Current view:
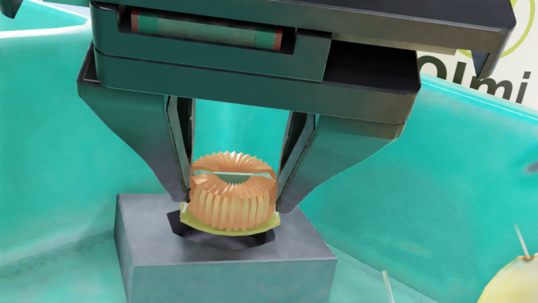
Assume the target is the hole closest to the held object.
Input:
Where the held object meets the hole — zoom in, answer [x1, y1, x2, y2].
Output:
[140, 93, 350, 303]
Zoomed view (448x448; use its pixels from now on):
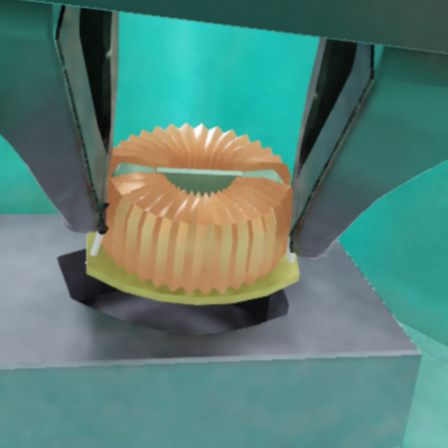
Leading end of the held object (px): (188, 252)
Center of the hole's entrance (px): (177, 282)
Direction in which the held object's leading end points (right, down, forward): [-0.12, 0.86, 0.50]
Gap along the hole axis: 4 mm
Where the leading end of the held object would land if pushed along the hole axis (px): (184, 277)
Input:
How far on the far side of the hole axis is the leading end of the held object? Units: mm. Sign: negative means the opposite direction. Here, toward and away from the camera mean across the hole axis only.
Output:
2
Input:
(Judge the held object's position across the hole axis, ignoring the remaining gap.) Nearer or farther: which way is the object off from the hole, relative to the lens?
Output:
Farther
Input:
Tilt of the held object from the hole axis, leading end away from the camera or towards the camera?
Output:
Away
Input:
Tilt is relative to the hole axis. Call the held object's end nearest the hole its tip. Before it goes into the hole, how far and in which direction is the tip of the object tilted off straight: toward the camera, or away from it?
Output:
9° away from the camera
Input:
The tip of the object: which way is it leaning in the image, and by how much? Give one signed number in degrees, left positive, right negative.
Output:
-2°
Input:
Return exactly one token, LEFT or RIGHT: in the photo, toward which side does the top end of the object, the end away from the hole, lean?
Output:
LEFT
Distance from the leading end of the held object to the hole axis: 2 mm
